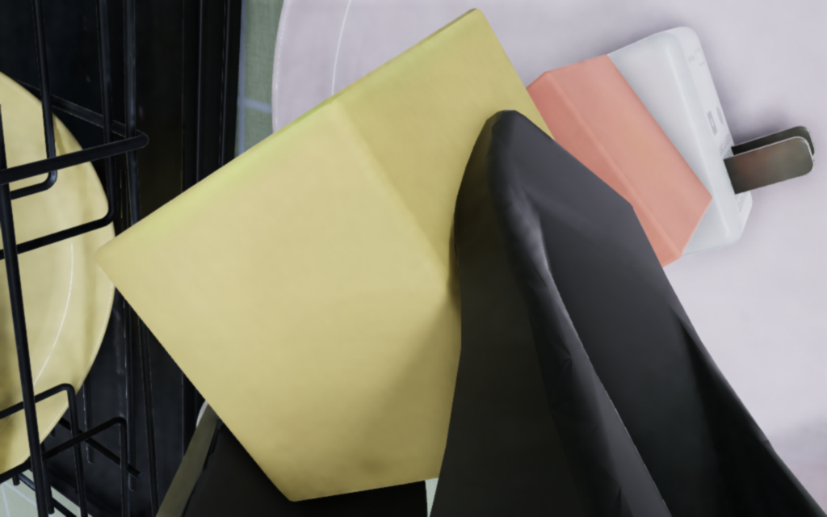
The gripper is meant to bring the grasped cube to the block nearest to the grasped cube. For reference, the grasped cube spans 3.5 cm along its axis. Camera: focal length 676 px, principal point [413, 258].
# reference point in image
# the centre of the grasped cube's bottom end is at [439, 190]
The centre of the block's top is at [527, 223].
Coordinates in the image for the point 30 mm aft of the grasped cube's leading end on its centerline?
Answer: [328, 318]
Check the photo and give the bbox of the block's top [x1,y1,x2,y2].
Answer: [397, 68, 684, 352]
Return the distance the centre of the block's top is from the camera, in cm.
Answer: 11.4 cm
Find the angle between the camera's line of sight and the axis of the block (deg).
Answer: 27°
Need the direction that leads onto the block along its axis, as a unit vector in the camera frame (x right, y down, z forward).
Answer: [0.50, -0.33, 0.81]
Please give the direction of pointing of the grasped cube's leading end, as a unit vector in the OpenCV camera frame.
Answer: [0.38, -0.48, 0.79]
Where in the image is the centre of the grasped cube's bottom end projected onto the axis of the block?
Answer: [456, 279]
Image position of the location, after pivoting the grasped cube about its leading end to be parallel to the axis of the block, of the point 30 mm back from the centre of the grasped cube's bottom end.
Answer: [290, 268]
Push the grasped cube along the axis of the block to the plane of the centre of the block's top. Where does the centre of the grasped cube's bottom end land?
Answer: [515, 150]
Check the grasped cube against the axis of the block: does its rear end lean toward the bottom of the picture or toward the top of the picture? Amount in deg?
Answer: down, 9°
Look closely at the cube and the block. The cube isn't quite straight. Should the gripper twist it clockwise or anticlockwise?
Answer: anticlockwise
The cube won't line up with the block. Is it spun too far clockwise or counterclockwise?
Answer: It's spun 11° too far clockwise.
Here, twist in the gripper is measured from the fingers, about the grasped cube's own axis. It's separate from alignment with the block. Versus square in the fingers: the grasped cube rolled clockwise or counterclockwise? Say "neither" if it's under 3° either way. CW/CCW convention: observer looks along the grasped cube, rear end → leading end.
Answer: clockwise
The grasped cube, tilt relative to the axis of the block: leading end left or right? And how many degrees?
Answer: left, 7°
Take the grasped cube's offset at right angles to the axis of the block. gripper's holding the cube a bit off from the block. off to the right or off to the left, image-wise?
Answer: to the left
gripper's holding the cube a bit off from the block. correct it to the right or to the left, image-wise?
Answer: to the right
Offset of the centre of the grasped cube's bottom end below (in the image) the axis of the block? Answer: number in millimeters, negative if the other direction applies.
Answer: -12.0
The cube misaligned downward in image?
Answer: No
